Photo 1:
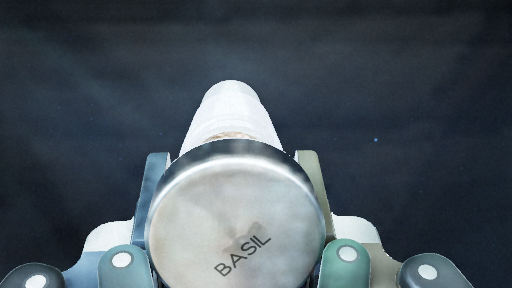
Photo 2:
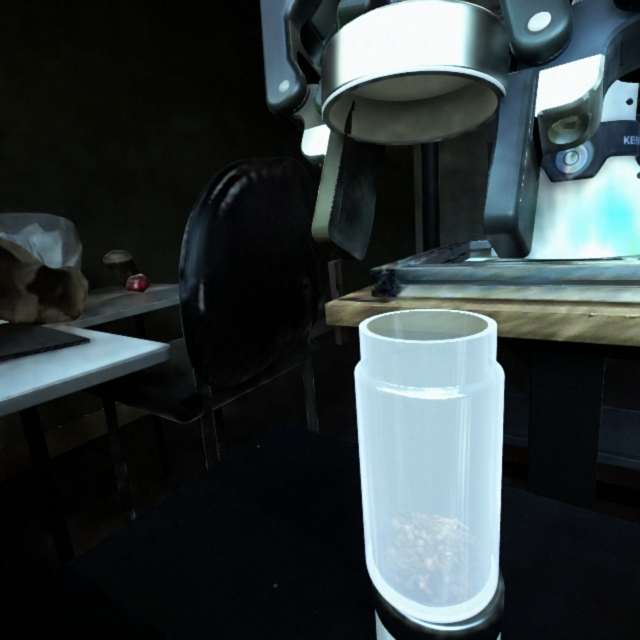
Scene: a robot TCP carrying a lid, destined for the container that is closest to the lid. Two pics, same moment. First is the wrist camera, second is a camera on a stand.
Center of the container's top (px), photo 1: x=232, y=175
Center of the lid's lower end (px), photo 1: x=234, y=213
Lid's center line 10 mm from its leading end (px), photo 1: x=235, y=234
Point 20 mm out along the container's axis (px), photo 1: x=232, y=193
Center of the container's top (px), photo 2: x=425, y=323
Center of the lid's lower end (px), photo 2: x=409, y=116
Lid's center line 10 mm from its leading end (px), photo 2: x=410, y=73
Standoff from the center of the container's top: 54.5 mm
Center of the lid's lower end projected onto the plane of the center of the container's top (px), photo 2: x=415, y=328
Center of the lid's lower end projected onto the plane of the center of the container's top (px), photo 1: x=233, y=159
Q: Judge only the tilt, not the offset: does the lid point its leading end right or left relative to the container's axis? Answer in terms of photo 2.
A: Left
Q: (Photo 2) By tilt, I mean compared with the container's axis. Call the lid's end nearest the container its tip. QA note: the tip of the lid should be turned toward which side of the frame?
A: Right
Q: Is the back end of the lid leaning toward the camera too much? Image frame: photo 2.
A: No
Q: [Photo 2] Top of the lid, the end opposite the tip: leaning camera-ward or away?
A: Away
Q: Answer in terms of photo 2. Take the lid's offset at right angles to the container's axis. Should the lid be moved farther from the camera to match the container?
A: Yes
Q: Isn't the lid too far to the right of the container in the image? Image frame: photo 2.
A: No
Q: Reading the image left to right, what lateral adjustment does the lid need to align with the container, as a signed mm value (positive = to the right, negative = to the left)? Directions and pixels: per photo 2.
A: +2.8 mm
